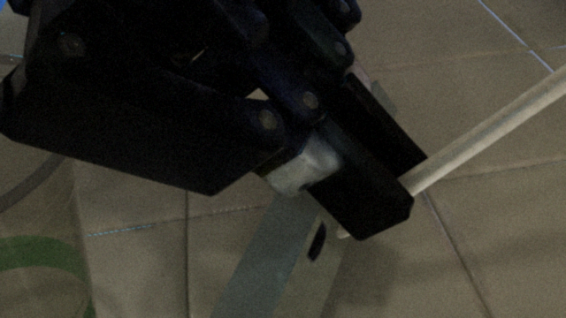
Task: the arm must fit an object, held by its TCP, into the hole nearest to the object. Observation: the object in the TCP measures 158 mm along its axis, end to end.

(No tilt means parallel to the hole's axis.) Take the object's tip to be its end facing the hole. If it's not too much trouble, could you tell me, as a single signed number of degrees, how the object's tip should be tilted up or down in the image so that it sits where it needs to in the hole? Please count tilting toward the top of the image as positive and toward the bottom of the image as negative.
+11.8°
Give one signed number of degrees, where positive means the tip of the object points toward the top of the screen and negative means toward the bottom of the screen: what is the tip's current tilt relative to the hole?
-11.8
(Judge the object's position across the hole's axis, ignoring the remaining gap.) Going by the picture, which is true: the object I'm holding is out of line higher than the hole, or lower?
higher
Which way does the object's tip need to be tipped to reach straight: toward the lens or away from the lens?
Toward the lens, by 8.1°.
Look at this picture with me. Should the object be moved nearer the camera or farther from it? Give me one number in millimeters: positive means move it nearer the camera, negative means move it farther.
+8.0 mm
